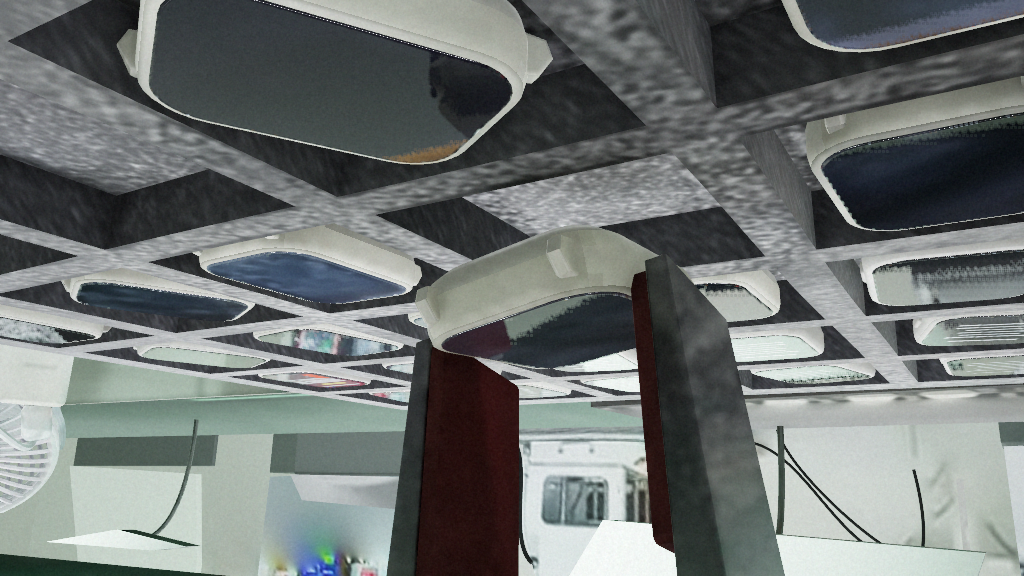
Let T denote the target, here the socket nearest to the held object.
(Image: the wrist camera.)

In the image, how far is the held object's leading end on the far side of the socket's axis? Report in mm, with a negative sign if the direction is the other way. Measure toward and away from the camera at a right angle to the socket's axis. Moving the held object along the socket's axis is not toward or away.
-11.9

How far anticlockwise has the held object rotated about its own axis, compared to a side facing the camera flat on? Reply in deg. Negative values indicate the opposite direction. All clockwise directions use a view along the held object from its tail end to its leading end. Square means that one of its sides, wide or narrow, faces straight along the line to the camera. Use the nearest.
26.6

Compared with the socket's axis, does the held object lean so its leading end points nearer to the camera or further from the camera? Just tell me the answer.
Further

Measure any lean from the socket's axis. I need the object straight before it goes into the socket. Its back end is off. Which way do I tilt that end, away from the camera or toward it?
Away from the camera.

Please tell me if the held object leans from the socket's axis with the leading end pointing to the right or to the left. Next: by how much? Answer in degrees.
10.7 degrees left

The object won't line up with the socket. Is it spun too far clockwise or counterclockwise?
It's spun 1.9° too far counterclockwise.

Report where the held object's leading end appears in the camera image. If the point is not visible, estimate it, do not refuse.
[561, 272]

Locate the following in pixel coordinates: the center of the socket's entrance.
[583, 236]

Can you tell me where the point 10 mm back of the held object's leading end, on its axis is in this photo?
[571, 324]

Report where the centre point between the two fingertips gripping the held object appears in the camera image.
[567, 336]

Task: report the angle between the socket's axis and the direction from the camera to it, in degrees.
71.4

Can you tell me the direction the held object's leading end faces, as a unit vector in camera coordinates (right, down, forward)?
[-0.16, -0.94, 0.31]

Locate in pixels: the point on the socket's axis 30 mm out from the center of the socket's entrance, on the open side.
[582, 384]

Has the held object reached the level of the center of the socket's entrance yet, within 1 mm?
No

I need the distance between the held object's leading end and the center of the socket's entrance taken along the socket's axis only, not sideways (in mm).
11.0

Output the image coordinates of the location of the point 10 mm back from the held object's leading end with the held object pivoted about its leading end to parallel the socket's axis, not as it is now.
[560, 325]

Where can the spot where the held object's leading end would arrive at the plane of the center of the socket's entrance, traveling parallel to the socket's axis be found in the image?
[562, 215]
